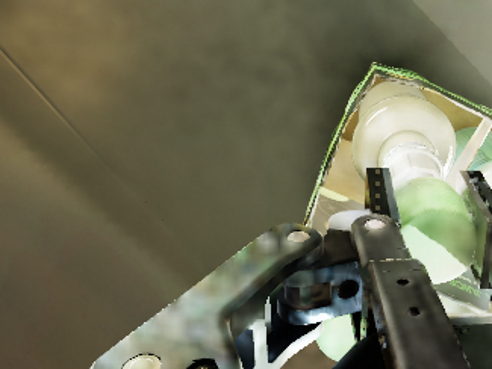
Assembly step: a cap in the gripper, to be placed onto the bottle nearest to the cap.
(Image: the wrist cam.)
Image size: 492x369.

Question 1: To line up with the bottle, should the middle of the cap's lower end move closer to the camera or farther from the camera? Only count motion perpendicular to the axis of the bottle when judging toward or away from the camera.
Closer
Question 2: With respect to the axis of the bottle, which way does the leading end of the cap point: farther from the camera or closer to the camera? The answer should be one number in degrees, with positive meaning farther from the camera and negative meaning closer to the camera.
-7
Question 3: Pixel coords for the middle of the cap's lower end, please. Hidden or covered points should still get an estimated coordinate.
[423, 211]
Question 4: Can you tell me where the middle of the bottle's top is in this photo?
[417, 194]
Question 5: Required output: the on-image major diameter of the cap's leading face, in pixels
78 px
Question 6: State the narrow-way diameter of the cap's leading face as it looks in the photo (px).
68 px
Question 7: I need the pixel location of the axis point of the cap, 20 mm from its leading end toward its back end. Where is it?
[433, 243]
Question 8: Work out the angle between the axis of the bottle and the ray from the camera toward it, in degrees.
19°
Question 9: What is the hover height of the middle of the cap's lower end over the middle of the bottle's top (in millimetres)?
13 mm
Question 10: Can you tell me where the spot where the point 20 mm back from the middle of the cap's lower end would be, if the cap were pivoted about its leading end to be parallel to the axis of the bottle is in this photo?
[430, 236]
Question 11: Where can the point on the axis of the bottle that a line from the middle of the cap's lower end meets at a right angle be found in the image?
[421, 207]
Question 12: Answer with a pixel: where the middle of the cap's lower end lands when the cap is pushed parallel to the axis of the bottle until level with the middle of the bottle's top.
[419, 198]
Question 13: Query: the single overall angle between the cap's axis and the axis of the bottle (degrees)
7°
